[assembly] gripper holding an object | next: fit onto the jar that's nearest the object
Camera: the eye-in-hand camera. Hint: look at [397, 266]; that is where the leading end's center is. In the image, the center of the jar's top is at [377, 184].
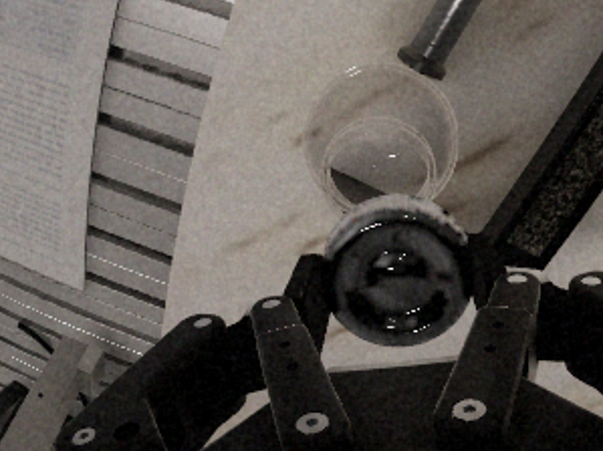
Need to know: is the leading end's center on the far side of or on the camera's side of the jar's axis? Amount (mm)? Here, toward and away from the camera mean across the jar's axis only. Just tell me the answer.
Far side, 11.8 mm
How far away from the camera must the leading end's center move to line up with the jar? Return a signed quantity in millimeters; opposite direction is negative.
-11.8
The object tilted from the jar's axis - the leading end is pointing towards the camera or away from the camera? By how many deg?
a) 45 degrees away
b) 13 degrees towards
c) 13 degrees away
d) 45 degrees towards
c
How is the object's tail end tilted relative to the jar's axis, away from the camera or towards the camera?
Towards
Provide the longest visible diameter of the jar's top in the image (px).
117 px
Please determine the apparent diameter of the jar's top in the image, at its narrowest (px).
103 px
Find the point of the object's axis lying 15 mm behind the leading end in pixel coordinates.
[397, 284]
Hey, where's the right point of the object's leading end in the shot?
[472, 267]
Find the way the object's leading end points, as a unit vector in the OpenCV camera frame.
[0.01, -0.32, 0.95]
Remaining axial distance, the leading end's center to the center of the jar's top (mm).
40.6 mm
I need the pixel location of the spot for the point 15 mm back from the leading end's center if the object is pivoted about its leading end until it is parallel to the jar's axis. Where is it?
[398, 293]
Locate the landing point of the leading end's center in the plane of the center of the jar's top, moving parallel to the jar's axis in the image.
[396, 209]
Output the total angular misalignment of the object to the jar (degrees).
13 degrees
